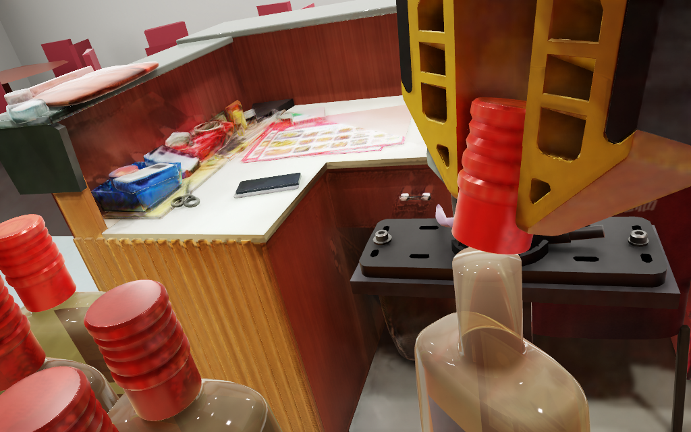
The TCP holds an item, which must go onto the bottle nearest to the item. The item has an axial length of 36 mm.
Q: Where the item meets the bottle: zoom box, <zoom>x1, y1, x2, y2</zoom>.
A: <zoom>300, 70, 610, 380</zoom>
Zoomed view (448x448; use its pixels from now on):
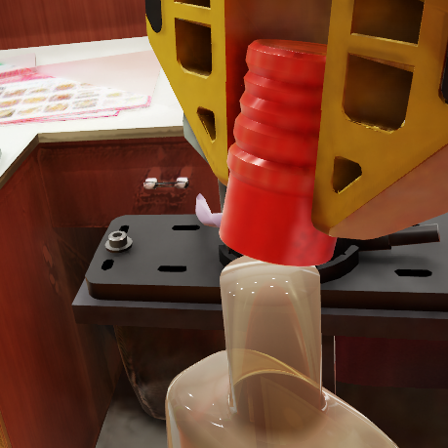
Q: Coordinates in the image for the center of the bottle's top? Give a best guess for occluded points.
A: (268, 277)
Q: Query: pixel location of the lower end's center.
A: (274, 245)
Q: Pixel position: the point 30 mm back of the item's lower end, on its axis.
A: (307, 86)
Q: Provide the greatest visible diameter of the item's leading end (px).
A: 116 px
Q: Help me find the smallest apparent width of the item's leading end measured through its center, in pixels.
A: 38 px
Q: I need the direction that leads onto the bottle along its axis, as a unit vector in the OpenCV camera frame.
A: [0.18, 0.87, 0.46]
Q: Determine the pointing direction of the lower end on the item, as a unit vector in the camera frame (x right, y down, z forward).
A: [-0.10, 0.94, 0.34]
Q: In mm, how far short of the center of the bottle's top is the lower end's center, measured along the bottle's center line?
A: 6.3 mm
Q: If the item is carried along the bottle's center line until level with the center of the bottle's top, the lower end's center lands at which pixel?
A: (275, 273)
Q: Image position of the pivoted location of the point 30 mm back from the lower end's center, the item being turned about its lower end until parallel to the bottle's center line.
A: (265, 94)
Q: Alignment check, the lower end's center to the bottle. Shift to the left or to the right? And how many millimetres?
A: left, 1.3 mm
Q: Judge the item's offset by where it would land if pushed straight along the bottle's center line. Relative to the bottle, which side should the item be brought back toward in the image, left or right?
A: Left
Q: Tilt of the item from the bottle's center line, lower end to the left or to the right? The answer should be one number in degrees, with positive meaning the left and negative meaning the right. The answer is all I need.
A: +14
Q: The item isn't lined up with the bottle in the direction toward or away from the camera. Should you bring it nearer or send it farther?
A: Nearer
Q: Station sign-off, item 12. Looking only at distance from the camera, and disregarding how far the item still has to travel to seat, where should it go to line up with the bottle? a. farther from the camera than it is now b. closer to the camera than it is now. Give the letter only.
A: b
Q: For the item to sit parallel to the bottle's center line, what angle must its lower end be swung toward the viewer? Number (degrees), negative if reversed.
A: -12
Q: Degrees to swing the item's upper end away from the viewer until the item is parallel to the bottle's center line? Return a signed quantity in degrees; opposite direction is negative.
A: -12
